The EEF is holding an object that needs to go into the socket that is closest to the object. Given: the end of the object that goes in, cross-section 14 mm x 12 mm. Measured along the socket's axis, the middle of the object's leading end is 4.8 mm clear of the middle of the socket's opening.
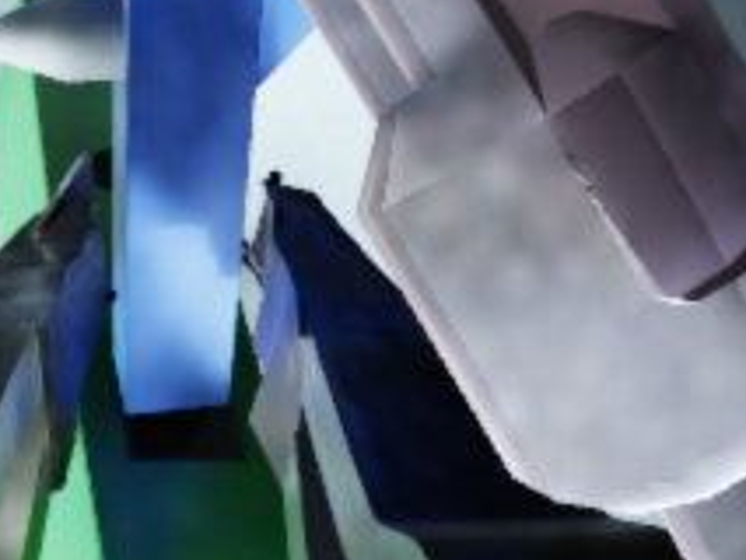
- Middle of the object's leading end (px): (170, 378)
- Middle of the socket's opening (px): (179, 417)
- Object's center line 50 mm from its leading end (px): (183, 60)
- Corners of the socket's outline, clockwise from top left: (118, 377), (222, 380), (242, 458), (133, 457)
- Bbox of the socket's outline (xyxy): [118, 377, 242, 458]
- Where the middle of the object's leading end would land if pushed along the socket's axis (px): (160, 399)
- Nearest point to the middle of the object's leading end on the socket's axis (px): (189, 397)
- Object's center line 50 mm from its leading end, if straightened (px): (296, 95)
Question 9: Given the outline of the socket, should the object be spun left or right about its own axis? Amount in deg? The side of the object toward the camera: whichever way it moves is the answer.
Right, 2 deg
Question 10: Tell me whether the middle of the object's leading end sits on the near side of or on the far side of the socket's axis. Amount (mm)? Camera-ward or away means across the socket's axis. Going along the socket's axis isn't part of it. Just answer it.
Far side, 1.5 mm
